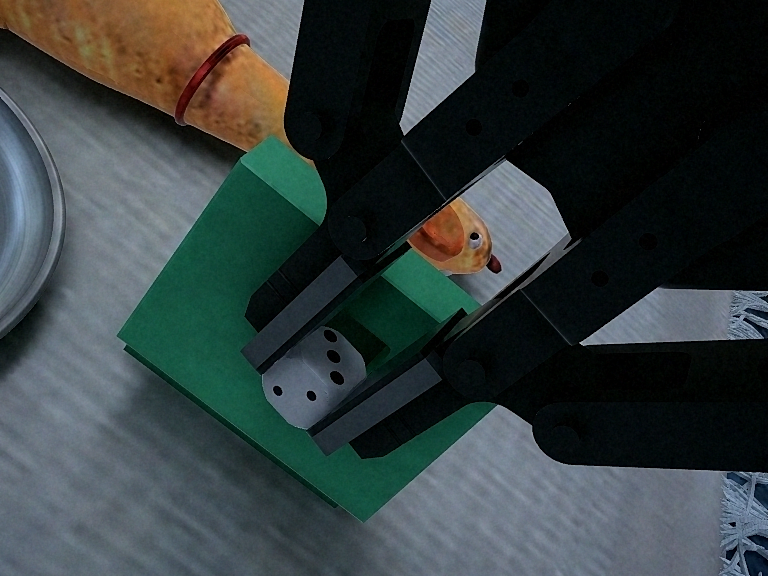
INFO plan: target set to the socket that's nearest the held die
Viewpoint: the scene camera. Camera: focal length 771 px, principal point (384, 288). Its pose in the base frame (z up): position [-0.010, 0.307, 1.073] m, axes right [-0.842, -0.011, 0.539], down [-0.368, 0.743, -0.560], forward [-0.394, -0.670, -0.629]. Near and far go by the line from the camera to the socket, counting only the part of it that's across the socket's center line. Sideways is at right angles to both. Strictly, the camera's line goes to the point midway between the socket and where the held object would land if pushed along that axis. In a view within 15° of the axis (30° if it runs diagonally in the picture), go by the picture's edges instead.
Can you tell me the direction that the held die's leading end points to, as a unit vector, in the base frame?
[-0.59, -0.80, -0.10]

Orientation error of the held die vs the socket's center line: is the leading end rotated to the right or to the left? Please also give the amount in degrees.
Right, 15°

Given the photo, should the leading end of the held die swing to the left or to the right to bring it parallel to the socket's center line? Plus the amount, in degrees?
Left, 15°

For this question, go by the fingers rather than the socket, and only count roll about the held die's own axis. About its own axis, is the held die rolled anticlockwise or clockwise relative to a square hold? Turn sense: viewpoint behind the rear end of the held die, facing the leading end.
Anticlockwise

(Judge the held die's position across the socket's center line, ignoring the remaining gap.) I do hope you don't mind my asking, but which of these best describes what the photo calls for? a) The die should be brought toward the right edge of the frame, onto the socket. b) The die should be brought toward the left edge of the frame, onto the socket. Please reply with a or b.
b

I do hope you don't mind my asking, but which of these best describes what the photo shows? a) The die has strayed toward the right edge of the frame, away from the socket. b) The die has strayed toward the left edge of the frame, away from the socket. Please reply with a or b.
a

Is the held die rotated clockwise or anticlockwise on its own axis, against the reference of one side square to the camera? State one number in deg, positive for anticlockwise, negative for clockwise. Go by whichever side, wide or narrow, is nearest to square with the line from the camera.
7

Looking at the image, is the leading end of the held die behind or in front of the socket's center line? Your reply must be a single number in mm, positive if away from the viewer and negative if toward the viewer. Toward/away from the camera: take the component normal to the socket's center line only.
-3.6

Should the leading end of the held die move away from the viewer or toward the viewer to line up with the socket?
Away

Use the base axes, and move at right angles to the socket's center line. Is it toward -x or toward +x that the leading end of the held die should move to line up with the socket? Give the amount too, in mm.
+x, 1.3 mm

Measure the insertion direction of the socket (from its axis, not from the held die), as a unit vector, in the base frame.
[-0.37, -0.91, -0.20]

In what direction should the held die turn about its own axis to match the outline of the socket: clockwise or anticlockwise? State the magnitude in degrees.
0°

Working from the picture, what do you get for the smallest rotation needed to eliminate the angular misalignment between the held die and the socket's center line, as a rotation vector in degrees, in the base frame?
[4, -5, 14]

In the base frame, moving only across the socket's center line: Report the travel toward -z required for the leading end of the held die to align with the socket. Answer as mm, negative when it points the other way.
3.8

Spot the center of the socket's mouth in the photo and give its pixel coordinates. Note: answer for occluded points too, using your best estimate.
(331, 349)

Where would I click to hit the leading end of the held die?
(333, 362)

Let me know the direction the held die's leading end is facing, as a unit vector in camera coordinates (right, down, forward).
[0.45, -0.32, 0.83]

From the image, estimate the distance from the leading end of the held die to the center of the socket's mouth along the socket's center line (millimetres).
9.5 mm

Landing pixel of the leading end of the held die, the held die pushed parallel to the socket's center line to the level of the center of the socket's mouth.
(344, 342)
